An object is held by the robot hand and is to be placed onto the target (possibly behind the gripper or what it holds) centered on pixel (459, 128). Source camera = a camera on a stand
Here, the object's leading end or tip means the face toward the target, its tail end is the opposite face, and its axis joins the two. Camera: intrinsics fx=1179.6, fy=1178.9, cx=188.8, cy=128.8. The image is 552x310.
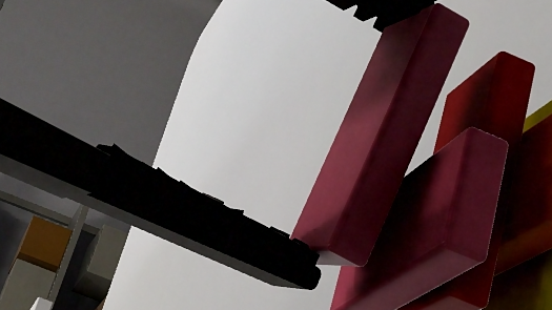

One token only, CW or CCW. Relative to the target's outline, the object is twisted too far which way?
CW
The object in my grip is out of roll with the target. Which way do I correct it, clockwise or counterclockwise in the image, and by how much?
Counterclockwise, by 14°.
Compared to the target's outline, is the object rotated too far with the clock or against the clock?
with
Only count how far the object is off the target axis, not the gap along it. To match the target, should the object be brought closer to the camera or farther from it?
Farther
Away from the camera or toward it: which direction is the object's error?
Toward the camera.
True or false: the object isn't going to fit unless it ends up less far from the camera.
False
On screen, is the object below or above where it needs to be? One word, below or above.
below
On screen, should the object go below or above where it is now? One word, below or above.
above
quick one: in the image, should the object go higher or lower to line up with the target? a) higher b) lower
a
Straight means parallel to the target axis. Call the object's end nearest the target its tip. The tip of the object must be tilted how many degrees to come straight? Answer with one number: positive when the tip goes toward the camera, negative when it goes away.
+4°
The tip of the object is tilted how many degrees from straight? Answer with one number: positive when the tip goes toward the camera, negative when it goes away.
-4°
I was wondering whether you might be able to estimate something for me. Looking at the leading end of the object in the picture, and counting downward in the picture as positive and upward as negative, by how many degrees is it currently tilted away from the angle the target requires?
+6°
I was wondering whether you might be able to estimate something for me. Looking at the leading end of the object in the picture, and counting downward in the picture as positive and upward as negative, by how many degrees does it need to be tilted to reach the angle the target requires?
-6°
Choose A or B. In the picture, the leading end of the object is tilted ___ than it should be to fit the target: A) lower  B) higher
A
